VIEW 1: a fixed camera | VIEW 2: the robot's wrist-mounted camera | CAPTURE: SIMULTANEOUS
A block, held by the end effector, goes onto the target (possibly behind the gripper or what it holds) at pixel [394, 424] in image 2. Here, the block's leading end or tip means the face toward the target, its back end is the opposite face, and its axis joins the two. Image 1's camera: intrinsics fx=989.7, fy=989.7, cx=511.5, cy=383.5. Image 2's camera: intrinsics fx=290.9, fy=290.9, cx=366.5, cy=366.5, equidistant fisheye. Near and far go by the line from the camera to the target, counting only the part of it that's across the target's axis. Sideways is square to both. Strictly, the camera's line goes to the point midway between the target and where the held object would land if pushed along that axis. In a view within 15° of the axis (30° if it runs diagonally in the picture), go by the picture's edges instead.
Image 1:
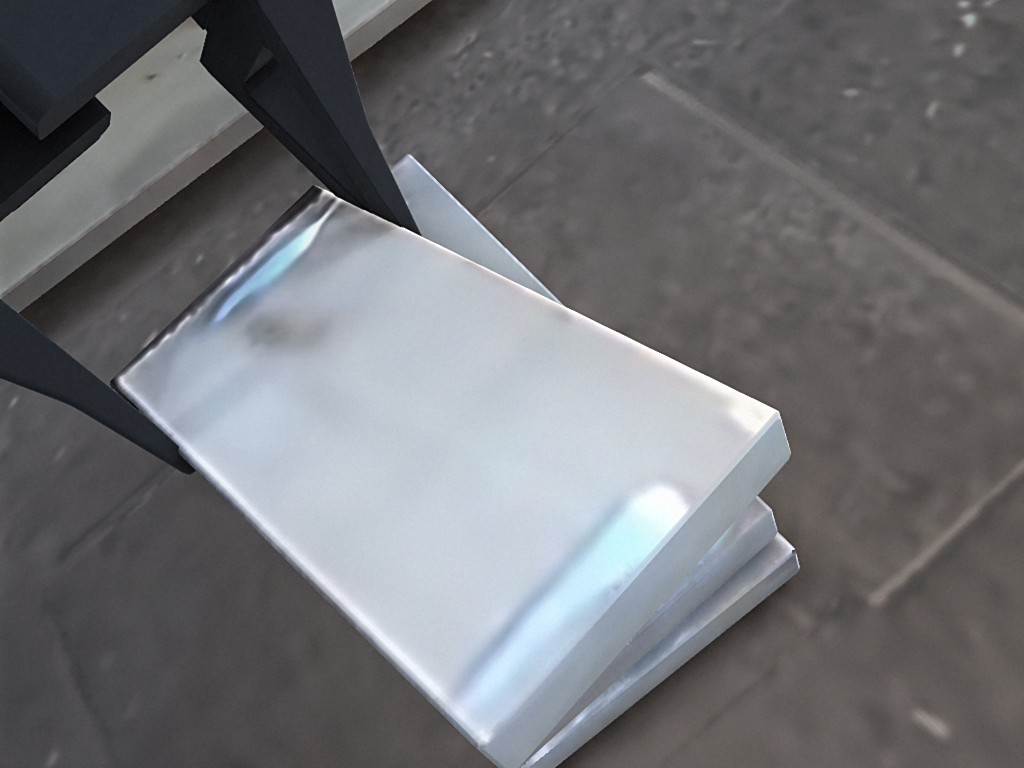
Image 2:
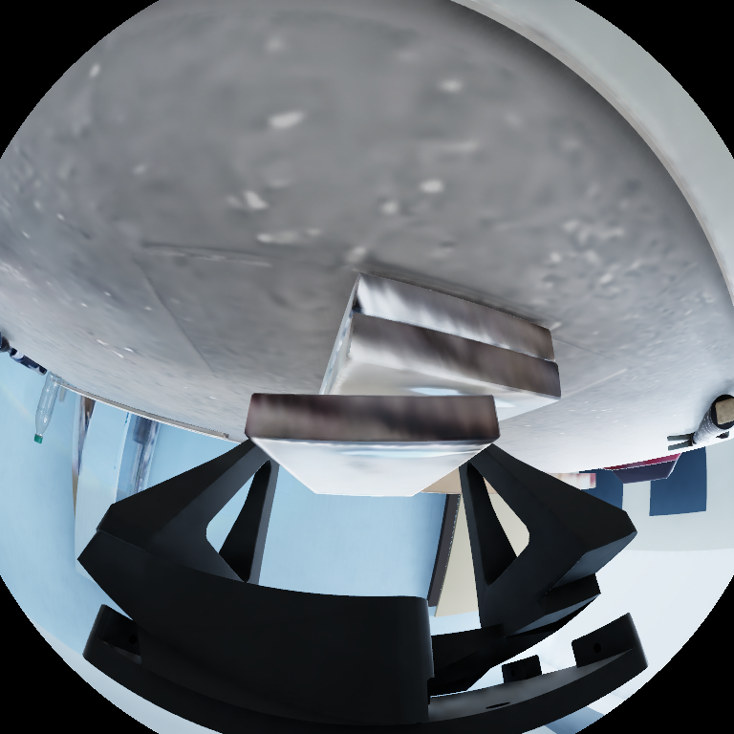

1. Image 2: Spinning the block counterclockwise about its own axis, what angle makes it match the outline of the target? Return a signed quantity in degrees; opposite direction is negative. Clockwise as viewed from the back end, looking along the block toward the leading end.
-12

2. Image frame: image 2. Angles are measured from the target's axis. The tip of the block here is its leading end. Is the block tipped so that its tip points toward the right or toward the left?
Its tip points toward the left.

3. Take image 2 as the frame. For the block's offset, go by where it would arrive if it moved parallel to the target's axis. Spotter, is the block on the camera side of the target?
No

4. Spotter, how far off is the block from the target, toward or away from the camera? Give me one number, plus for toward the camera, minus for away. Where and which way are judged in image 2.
-8 mm

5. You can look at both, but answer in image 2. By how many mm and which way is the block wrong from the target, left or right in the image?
13 mm left

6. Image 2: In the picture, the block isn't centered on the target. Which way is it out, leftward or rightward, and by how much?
Leftward, 13 mm

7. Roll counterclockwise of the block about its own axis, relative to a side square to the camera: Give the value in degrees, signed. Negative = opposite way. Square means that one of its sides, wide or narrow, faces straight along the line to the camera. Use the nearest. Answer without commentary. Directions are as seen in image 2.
-1

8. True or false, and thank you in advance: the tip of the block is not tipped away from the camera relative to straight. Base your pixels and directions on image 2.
False

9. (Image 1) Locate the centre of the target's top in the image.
(442, 401)

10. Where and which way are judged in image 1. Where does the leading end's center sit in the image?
(405, 428)

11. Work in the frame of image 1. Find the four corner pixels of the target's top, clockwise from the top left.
(200, 320), (409, 150), (780, 515), (492, 763)

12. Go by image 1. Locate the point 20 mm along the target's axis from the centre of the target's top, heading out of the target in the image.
(410, 364)

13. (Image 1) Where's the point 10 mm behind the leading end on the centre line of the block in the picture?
(385, 402)

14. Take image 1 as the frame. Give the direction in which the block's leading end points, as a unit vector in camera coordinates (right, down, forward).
[0.36, 0.59, 0.72]

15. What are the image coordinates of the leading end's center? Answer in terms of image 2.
(366, 455)

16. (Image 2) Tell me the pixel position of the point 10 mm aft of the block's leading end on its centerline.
(366, 473)

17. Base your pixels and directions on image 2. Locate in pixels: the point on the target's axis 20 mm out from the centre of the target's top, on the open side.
(389, 462)

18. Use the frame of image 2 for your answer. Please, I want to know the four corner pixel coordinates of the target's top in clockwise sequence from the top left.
(340, 353), (562, 400), (410, 446), (313, 431)

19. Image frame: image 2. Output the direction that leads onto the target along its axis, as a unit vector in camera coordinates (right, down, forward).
[0.13, -0.92, 0.37]

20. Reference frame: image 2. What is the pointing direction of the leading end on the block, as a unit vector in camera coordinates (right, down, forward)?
[0.02, -0.86, 0.52]

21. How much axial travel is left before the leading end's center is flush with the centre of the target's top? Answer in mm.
17 mm

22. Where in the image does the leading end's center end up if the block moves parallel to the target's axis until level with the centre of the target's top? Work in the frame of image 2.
(370, 424)

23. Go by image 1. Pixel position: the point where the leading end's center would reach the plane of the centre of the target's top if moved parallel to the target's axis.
(434, 457)

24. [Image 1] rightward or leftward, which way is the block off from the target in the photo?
leftward

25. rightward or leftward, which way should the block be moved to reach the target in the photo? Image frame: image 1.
rightward
